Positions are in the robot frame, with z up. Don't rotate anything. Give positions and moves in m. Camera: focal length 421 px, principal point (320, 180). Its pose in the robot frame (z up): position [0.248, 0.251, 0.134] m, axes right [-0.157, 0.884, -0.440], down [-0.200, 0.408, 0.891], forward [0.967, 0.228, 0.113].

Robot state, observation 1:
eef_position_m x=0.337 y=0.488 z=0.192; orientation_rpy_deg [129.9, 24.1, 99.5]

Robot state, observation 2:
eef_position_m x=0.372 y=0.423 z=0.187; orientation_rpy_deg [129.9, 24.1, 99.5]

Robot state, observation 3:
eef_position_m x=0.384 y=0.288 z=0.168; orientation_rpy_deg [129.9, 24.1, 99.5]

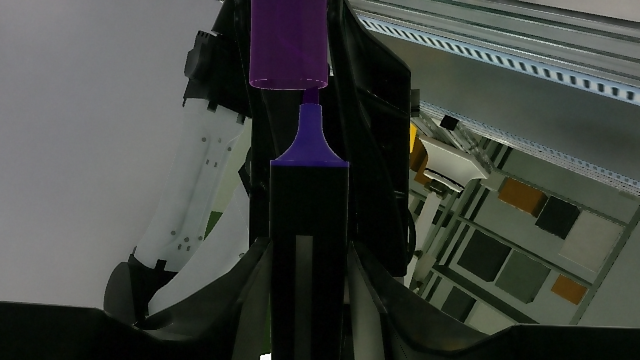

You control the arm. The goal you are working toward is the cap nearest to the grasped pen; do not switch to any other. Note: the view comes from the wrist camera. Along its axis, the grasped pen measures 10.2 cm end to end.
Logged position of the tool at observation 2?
x=0.372 y=0.423 z=0.187
